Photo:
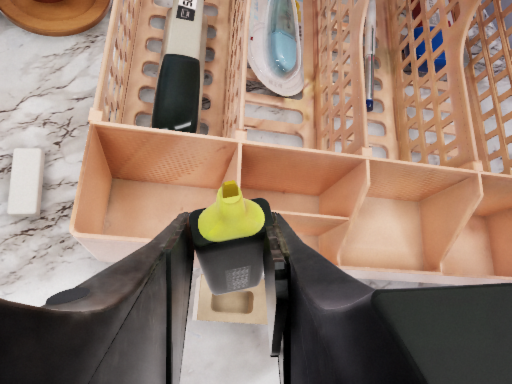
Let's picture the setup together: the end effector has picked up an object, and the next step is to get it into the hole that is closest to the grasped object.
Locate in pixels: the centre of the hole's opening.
(232, 301)
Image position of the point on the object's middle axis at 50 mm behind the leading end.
(232, 245)
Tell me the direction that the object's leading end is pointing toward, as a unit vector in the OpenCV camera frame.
[-0.04, 0.47, 0.88]
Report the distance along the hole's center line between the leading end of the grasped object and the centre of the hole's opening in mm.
Hard to tell when looking along the axis: probably 44 to 71 mm. A side view would help.
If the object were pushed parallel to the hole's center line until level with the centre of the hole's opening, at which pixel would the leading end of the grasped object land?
(217, 288)
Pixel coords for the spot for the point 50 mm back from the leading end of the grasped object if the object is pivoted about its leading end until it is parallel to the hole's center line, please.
(257, 267)
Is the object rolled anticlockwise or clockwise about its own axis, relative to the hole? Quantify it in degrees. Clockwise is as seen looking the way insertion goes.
anticlockwise, 15 degrees
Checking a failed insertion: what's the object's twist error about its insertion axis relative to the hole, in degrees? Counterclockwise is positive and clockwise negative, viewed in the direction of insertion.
15°
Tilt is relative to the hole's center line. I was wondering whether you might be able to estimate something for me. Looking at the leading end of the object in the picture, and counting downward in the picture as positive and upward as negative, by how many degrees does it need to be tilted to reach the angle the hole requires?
-10°
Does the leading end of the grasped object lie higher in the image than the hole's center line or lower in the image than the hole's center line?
higher
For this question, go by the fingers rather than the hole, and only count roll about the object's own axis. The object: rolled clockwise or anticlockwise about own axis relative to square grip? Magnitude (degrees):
anticlockwise, 12 degrees
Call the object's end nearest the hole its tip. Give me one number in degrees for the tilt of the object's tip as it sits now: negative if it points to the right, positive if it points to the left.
-11°
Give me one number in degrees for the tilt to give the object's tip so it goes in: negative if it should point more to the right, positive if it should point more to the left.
+11°
